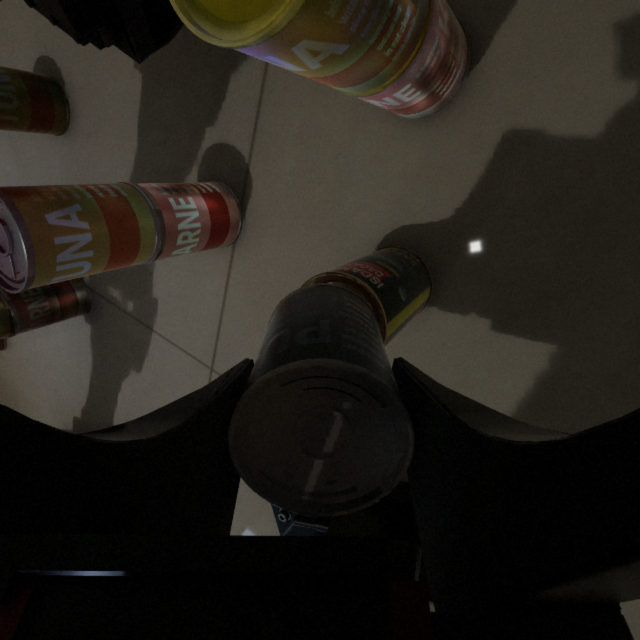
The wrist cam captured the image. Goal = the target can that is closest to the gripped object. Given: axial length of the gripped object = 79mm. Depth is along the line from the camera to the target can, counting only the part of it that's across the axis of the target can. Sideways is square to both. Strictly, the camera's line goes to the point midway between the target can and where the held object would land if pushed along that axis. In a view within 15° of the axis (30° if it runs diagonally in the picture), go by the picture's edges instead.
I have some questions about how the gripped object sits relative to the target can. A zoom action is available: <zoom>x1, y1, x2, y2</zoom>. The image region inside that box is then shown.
<zoom>70, 190, 430, 550</zoom>
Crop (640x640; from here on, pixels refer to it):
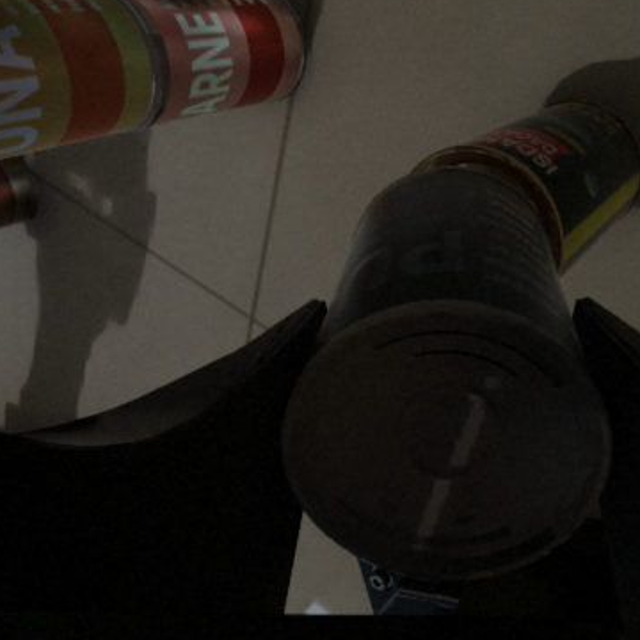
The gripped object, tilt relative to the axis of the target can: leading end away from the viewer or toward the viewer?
Away
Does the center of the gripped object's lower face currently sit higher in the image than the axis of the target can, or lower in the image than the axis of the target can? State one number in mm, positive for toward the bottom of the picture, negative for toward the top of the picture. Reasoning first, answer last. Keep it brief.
Leading end at [450, 262], target can at [472, 237]
Gap along the axis ≈ 14.1 mm
Pushed straight on, it lands at [474, 245]
Its miss has a component of 7.4 px toward the bottom of the picture
Scale that way ≈ 3.52 px/mm
Offset = 7.4 / 3.52 = 2.1 mm
=> +2.1
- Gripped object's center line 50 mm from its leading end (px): [447, 360]
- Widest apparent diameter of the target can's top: 186 px
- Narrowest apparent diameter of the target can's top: 154 px
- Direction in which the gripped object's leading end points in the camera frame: [0.02, -0.35, 0.94]
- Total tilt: 28 degrees
